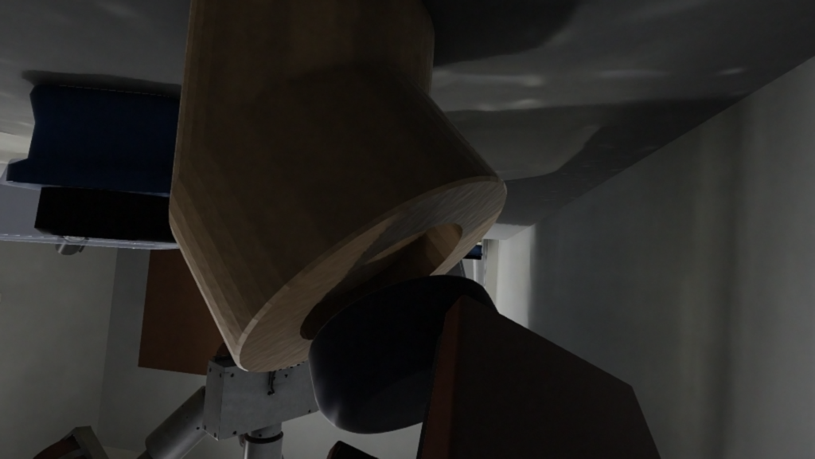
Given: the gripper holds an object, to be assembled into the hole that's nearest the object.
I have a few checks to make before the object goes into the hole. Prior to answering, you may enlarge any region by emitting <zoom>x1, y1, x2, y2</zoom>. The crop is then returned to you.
<zoom>220, 69, 610, 459</zoom>
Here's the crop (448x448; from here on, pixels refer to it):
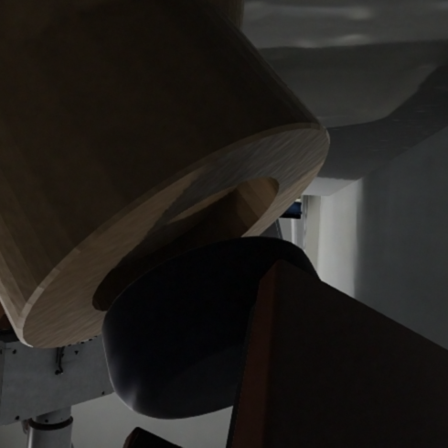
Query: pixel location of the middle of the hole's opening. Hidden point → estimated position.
[191, 247]
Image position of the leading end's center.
[209, 302]
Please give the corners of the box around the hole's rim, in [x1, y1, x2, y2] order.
[92, 177, 279, 311]
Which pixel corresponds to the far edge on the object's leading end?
[228, 340]
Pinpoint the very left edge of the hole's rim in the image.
[98, 310]
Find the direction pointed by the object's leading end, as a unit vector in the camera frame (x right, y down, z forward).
[-0.33, -0.71, 0.63]
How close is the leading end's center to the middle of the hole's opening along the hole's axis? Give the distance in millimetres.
8.9 mm
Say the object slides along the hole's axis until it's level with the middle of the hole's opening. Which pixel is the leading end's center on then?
[179, 256]
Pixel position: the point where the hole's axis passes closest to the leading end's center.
[222, 293]
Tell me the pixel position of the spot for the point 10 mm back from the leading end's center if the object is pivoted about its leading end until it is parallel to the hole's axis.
[246, 358]
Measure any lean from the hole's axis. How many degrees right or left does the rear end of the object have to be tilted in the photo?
12° right.
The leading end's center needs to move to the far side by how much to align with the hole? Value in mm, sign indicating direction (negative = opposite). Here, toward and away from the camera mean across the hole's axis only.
-0.4
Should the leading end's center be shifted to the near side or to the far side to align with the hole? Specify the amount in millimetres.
0.4 mm to the near side
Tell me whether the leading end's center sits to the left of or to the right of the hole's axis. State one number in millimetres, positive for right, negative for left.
-2.4
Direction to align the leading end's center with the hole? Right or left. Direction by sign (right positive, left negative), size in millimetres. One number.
+2.4
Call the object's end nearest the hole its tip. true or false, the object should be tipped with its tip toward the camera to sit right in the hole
true
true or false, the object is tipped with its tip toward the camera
false
